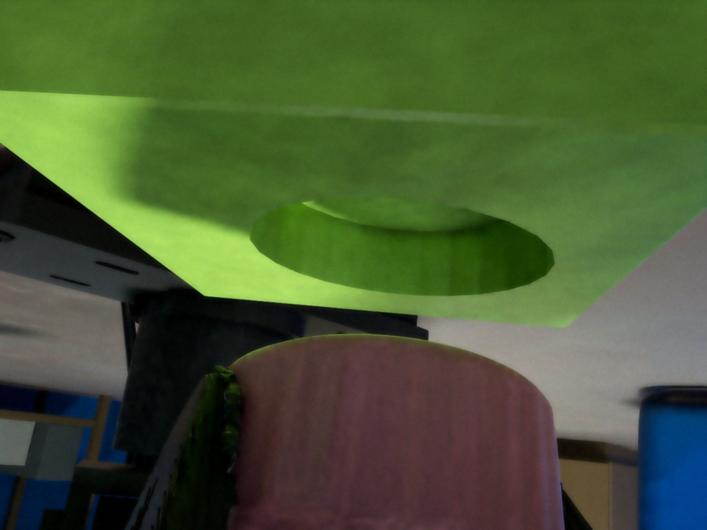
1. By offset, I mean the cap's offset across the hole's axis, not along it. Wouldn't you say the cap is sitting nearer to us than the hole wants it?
Yes
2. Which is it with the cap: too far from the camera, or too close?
Too close to the camera, 5.3 mm.
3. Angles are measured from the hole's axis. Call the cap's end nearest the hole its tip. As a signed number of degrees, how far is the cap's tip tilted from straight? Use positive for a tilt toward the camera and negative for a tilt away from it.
-17°
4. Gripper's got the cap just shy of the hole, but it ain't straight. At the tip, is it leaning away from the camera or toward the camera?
Away
